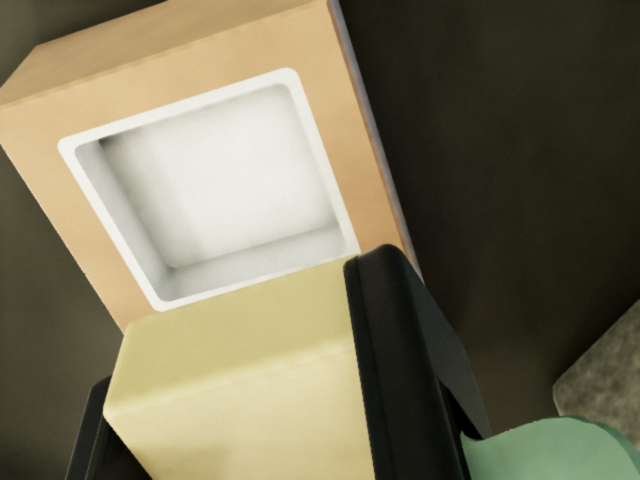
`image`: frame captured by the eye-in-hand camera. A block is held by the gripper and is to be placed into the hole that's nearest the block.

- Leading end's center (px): (284, 365)
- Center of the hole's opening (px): (217, 203)
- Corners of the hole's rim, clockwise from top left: (70, 147), (285, 79), (349, 252), (161, 303)
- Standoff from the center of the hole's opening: 25.1 mm
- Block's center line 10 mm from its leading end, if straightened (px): (283, 423)
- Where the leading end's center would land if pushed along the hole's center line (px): (287, 255)

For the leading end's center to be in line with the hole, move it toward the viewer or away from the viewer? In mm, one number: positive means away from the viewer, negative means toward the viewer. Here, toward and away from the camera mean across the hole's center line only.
-8.7

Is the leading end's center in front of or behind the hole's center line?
Behind

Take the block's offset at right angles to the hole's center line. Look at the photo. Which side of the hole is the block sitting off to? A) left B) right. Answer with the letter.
B

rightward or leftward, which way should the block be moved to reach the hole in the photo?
leftward

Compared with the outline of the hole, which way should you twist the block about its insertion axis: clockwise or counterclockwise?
Twist it clockwise.

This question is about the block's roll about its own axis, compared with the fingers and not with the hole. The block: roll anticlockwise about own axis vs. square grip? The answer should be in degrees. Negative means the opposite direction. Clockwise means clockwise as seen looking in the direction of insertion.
-9
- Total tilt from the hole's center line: 0 deg
